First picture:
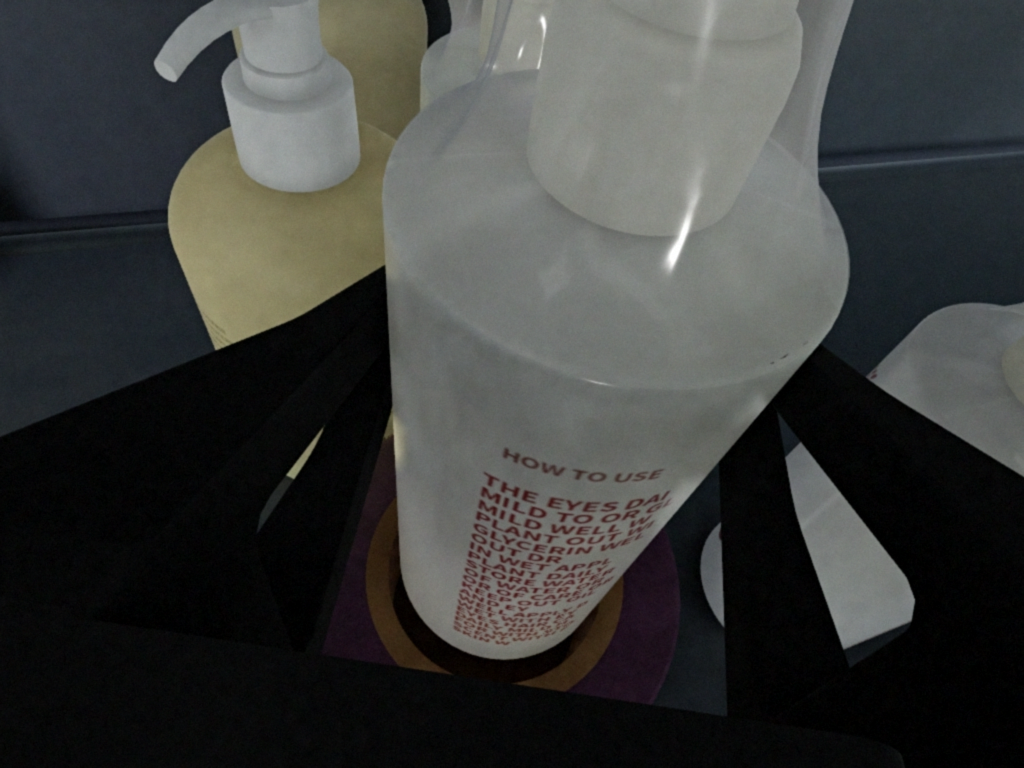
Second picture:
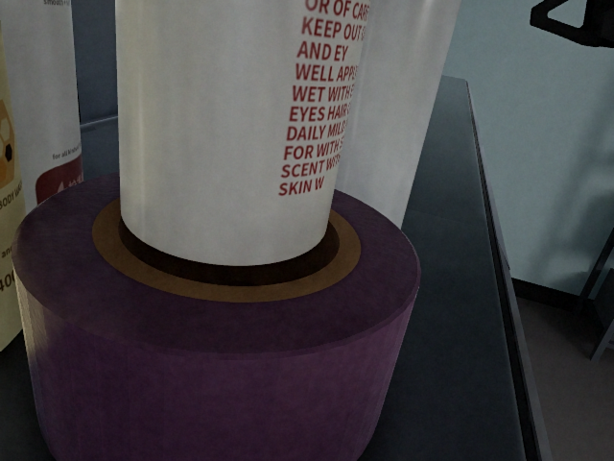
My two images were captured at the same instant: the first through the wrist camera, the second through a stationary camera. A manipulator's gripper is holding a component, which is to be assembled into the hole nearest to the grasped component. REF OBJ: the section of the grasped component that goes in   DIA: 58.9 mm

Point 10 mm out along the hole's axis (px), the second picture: (236, 194)
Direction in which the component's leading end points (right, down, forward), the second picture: [-0.16, 0.89, 0.43]
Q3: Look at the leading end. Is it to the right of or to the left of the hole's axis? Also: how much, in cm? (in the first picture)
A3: 0.00 cm
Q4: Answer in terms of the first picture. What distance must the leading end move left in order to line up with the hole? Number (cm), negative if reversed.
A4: 0.00
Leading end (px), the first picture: (501, 554)
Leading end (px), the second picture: (227, 216)
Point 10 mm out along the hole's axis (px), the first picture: (501, 555)
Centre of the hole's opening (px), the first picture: (497, 567)
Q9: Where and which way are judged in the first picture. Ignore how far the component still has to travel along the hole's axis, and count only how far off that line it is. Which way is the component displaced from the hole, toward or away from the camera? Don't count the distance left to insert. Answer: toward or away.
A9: away
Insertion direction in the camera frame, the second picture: [-0.15, 0.89, 0.43]
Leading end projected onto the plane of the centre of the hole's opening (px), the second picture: (227, 220)
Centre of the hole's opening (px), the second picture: (234, 225)
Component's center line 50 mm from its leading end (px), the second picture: (243, 35)
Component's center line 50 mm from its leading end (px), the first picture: (526, 479)
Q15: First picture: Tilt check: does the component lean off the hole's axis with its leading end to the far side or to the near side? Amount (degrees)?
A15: 0°
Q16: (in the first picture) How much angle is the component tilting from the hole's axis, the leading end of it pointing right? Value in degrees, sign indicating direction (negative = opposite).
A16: 0
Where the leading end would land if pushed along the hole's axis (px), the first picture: (501, 555)
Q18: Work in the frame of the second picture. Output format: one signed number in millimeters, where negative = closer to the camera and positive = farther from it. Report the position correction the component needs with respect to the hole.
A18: -3.0
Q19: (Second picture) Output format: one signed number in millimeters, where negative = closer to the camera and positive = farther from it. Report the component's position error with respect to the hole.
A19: 3.0
